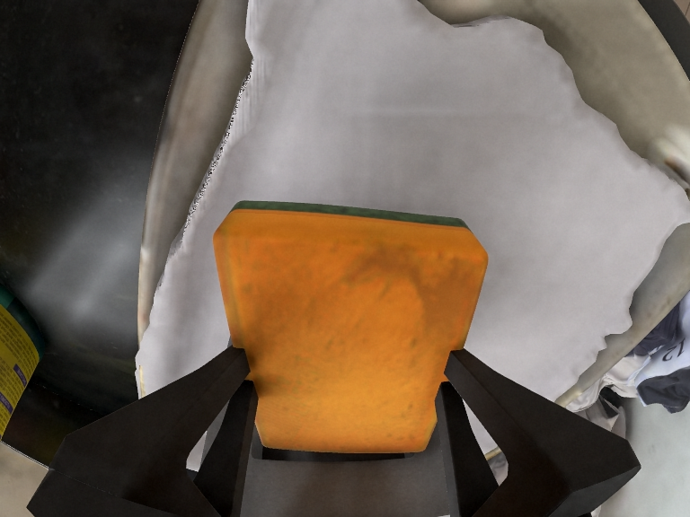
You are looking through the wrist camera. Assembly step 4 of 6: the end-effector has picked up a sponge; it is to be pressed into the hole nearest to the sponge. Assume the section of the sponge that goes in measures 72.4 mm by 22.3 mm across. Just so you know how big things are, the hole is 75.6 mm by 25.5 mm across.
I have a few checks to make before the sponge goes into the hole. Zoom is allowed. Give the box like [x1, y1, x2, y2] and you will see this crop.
[160, 110, 540, 490]
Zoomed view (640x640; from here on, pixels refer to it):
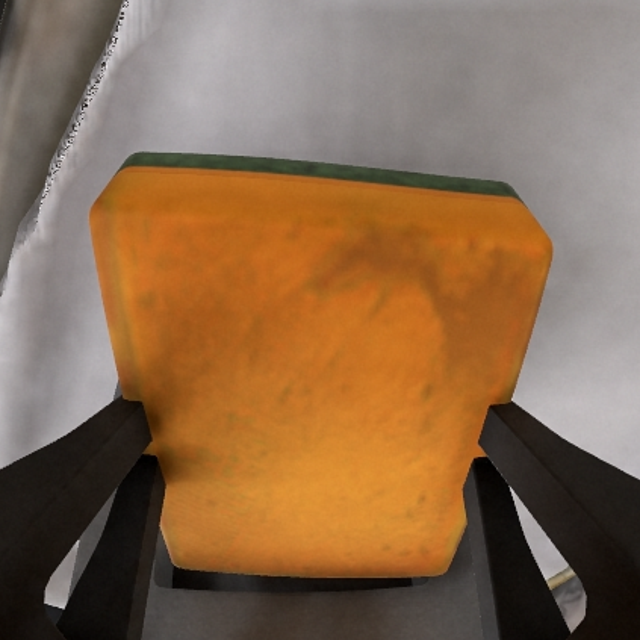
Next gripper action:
Tilt the sponge's back end 6° to the near side, pivoting on its leading end. Roll it 2° counterclockwise, as seen from its back end. Shift the sponge 5.4 mm left. Then push it straight in.
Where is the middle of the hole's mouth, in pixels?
(290, 550)
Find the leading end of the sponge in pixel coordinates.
(310, 545)
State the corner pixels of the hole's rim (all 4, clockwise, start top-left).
(161, 507), (419, 506), (431, 585), (150, 586)
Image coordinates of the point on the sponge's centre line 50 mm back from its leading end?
(318, 426)
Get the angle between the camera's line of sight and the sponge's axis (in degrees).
30°
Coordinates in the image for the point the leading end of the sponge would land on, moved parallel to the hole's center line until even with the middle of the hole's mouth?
(310, 552)
